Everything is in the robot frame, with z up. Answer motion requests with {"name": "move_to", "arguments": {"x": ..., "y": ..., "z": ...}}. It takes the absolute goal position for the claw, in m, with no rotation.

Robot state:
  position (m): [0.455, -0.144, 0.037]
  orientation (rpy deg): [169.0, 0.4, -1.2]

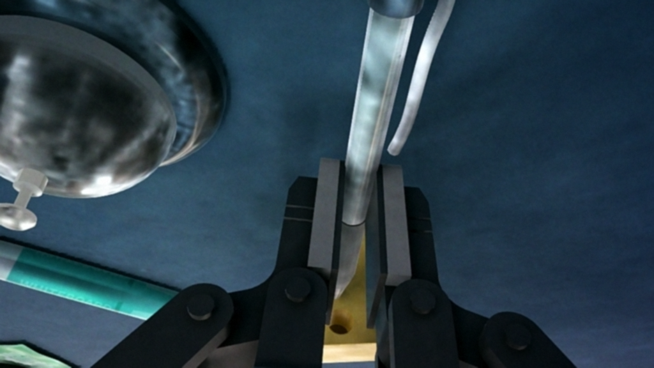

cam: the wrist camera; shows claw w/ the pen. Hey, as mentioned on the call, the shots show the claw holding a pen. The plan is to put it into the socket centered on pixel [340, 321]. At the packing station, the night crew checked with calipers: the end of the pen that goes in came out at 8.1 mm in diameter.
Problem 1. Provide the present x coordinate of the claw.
0.455 m

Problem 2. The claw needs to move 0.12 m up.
{"name": "move_to", "arguments": {"x": 0.455, "y": -0.144, "z": 0.157}}

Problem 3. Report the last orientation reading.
[169.0, 0.4, -1.2]
